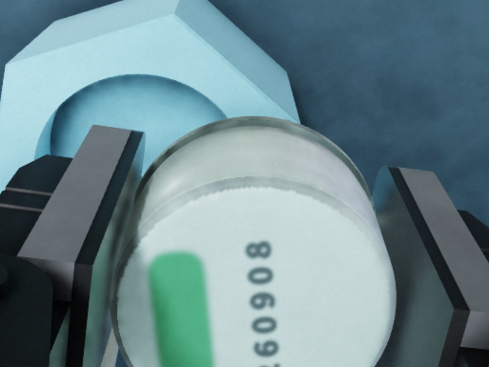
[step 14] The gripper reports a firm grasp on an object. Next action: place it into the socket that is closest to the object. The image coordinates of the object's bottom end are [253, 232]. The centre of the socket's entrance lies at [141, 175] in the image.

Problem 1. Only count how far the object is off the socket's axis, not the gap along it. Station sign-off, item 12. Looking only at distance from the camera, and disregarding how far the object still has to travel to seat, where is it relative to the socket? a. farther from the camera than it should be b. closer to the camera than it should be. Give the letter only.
b

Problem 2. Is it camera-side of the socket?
Yes.

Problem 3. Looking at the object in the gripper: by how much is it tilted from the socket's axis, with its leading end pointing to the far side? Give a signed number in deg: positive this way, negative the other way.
0

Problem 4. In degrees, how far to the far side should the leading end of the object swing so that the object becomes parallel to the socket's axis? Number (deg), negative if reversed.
0

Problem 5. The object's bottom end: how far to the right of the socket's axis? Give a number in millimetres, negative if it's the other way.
18

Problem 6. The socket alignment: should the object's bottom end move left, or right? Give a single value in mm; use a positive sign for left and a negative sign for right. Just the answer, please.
18
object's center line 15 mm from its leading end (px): [254, 289]
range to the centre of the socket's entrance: 13.2 cm
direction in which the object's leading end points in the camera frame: [-0.06, -0.29, 0.95]
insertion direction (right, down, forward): [-0.08, -0.30, 0.95]
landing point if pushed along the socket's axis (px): [248, 160]
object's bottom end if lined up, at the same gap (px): [119, 251]
